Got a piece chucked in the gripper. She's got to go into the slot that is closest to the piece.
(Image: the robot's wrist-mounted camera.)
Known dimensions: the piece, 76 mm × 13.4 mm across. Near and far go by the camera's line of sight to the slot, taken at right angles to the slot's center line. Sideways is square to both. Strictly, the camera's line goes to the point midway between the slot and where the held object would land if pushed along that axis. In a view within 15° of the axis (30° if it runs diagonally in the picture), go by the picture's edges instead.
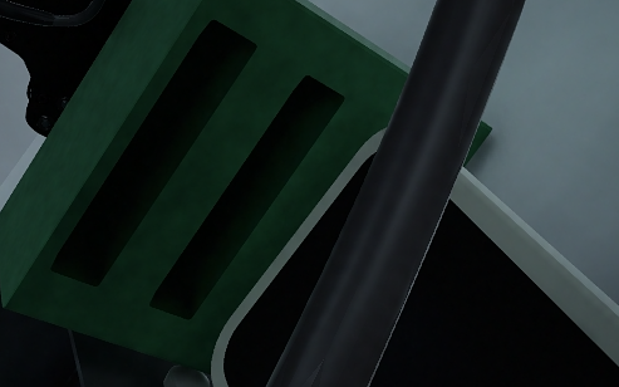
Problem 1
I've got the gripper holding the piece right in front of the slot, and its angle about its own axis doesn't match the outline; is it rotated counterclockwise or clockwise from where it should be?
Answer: It's rotated 2.3° clockwise from where it should be.

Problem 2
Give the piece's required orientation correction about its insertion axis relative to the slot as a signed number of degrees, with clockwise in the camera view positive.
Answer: -2.3°

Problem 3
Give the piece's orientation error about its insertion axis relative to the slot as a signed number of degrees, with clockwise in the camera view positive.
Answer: 2.3°

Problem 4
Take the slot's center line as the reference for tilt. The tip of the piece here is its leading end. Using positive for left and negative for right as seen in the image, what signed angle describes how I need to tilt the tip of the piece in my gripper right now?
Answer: 2.1°

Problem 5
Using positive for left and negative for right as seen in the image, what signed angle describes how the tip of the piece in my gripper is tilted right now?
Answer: -2.1°

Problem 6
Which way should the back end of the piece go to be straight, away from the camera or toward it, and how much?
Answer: Away from the camera, 4.5 degrees.

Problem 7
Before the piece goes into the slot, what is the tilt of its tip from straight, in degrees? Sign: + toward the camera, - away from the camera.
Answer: -4.5°

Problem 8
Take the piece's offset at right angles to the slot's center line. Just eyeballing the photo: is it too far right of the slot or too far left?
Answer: It's too far right.

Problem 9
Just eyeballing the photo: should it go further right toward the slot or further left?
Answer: It should go further left.

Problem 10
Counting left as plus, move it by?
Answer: 8 mm
